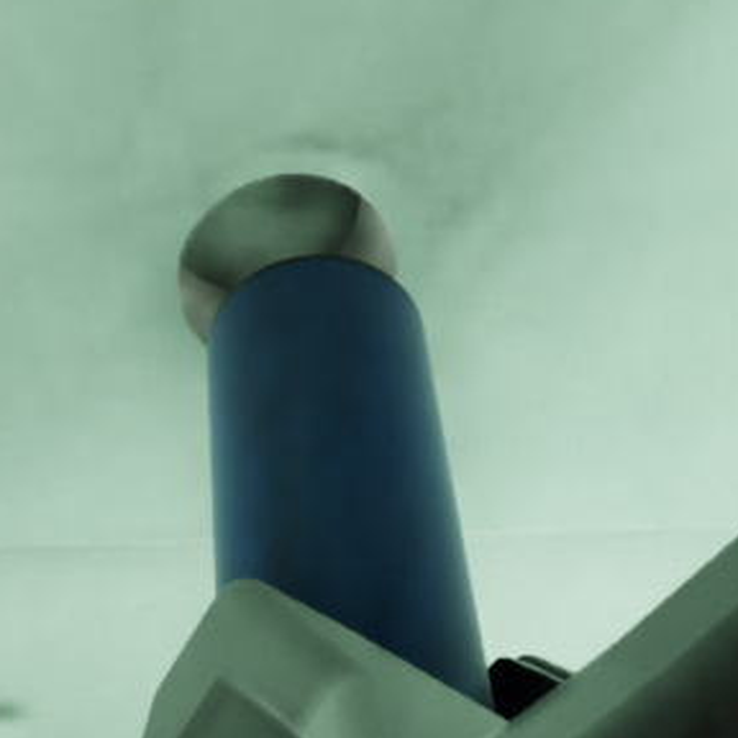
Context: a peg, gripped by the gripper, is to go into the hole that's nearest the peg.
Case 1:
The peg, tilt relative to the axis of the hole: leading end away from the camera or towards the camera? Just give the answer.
Towards

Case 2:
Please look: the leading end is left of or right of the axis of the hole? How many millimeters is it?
0 mm

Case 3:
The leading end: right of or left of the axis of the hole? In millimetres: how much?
0 mm

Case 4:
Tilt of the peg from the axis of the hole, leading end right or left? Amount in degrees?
Right, 8°

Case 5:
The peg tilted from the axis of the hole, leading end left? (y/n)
No

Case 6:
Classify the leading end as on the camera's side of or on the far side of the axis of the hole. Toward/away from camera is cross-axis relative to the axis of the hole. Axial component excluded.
Far side

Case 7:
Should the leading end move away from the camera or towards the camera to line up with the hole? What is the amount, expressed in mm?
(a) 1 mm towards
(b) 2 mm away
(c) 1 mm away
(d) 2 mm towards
a

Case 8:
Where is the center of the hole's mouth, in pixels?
(288, 276)

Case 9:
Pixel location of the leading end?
(316, 344)

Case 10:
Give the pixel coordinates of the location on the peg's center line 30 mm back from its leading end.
(345, 608)

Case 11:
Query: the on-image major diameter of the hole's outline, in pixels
219 px

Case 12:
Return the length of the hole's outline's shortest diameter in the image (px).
191 px

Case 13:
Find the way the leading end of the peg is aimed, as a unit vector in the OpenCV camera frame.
[-0.14, -0.56, 0.82]

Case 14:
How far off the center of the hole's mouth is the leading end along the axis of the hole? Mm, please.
10 mm

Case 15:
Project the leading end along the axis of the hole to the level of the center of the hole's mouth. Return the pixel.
(292, 283)
